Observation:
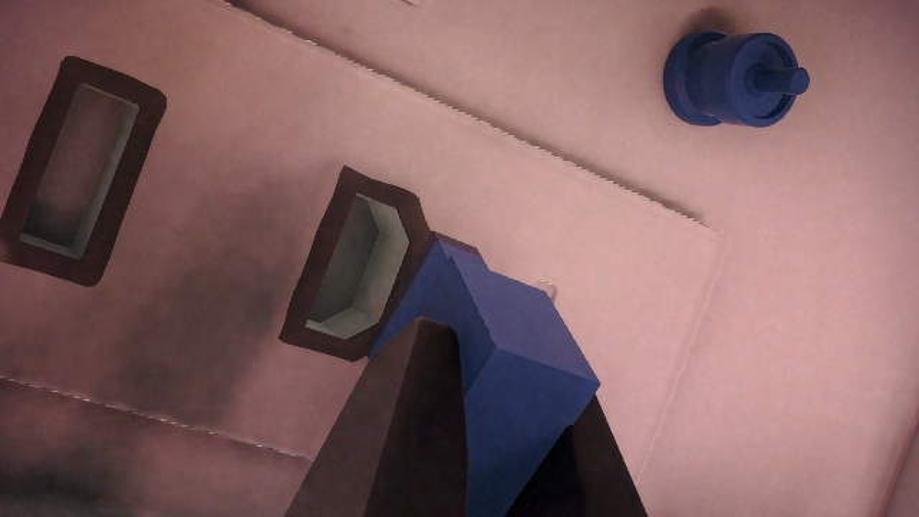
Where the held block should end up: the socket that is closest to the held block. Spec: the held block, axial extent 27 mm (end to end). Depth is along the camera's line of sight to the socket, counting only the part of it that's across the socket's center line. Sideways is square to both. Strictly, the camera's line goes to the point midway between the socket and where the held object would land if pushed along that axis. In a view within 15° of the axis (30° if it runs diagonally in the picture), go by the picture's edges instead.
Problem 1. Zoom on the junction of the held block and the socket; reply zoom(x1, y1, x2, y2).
zoom(280, 37, 760, 517)
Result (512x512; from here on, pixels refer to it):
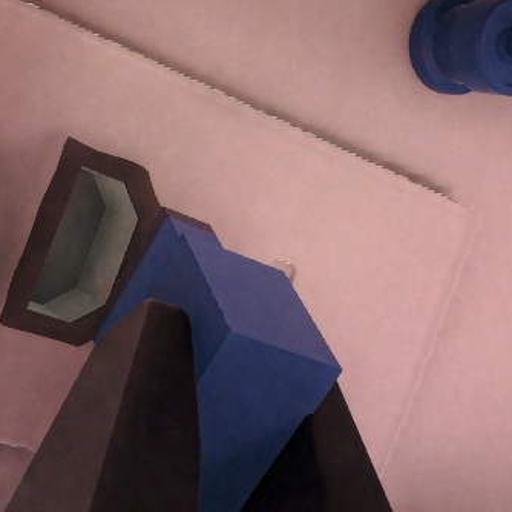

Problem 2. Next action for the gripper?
Tilt the held block's back end 22.8 degrees toward the top of the picture, pivoting on its leading end. Then guide it straight in.
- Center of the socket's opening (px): (89, 250)
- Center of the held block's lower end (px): (157, 280)
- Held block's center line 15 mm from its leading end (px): (192, 363)
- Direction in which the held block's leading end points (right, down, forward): [-0.26, -0.50, 0.83]
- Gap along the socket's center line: 1.88 cm
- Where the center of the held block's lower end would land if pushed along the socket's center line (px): (93, 251)
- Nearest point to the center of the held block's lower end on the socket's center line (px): (152, 279)
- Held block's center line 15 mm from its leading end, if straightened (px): (221, 310)
